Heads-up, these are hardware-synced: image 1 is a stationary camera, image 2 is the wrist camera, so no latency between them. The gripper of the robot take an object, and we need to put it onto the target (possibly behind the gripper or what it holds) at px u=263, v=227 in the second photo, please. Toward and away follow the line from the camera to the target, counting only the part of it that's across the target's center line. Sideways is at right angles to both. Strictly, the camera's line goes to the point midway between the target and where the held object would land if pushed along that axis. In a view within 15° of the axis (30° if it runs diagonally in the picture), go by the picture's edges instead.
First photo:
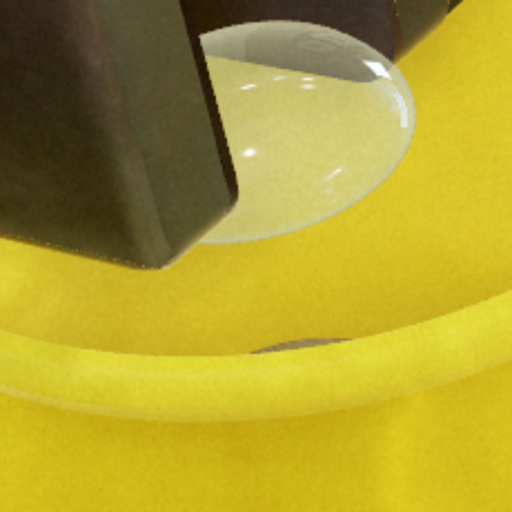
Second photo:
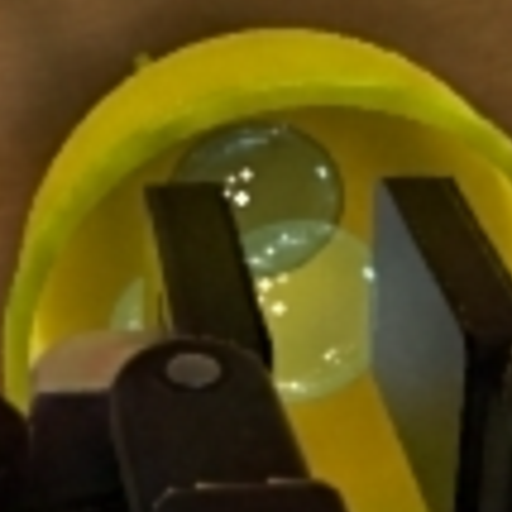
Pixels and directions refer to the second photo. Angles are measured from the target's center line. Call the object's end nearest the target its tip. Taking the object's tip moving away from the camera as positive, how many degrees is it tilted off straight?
3°
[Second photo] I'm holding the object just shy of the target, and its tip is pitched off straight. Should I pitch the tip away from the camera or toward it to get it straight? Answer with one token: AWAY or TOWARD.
TOWARD
